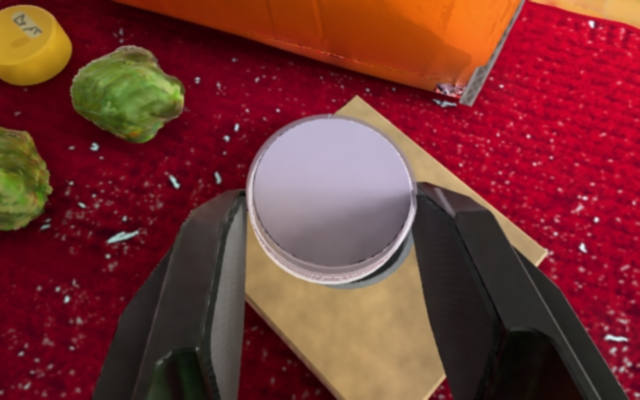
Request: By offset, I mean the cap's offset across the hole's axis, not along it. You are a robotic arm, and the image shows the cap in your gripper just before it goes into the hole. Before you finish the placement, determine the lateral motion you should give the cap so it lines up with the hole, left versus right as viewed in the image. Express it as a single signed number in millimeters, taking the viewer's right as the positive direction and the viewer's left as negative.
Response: +4.7 mm
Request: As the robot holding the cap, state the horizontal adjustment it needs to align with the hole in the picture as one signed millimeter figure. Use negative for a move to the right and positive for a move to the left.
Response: -4.7 mm
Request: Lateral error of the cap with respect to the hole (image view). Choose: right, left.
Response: Left
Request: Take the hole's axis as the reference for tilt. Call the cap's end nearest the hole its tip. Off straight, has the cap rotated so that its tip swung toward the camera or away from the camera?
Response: Away from the camera
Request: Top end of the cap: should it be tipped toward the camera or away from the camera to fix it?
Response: away
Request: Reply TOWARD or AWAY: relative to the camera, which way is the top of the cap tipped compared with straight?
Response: TOWARD
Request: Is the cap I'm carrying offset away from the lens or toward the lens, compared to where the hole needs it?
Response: It's offset toward the lens.
